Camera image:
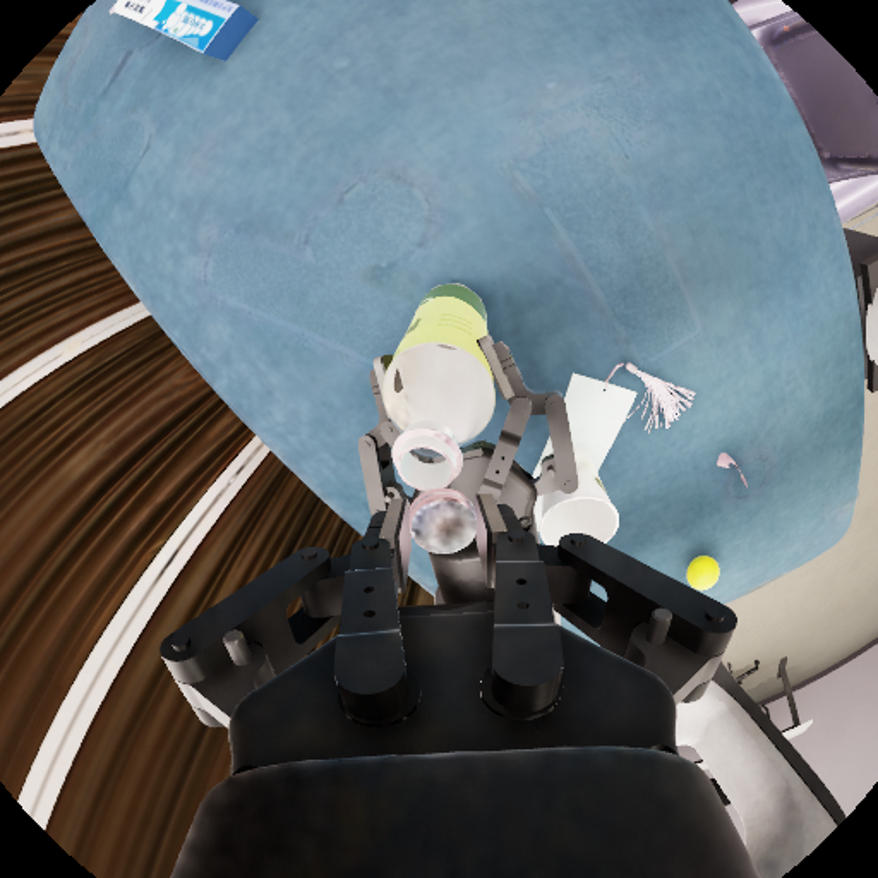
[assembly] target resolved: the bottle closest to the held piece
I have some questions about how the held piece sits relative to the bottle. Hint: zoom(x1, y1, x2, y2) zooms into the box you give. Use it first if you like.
zoom(350, 390, 530, 570)
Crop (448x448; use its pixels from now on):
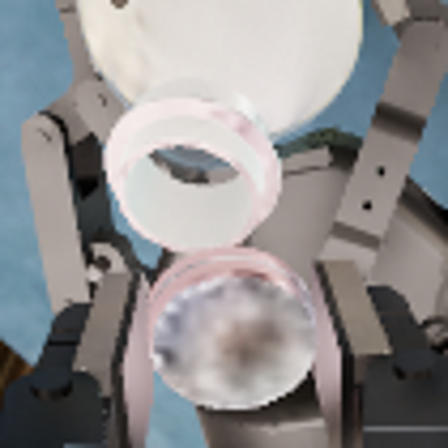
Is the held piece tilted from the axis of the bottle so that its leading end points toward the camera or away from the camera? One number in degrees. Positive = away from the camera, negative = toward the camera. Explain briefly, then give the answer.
Leading end at [229, 318]
10 mm back along its center line: [231, 352]
If it were straight, that would be at [220, 361]
The difference has a component of 9.5 px toward the camera
At about 4.11 px/mm, that's 9.5 / 4.11 = 2.3 mm
Its back end leans asin(2.3 / 10) = 13° that way, so its leading end points away from the camera
Answer: 13
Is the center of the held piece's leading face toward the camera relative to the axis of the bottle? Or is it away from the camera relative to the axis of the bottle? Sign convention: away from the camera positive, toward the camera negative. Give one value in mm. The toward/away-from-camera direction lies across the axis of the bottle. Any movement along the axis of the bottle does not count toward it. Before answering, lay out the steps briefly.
Leading end at [229, 318], bottle at [187, 199]
Gap along the axis ≈ 10.7 mm
Pushed straight on, it lands at [238, 275]
Its miss has a component of 61.9 px away from the camera
Scale that way ≈ 4.33 px/mm
Offset = 61.9 / 4.33 = 14.3 mm
Answer: 14.3
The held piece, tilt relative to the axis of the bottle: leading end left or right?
left
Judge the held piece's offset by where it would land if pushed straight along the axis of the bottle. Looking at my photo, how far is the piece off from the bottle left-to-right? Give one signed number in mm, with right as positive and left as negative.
+11.7 mm
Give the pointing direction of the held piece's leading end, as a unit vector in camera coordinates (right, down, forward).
[-0.01, -0.38, 0.93]
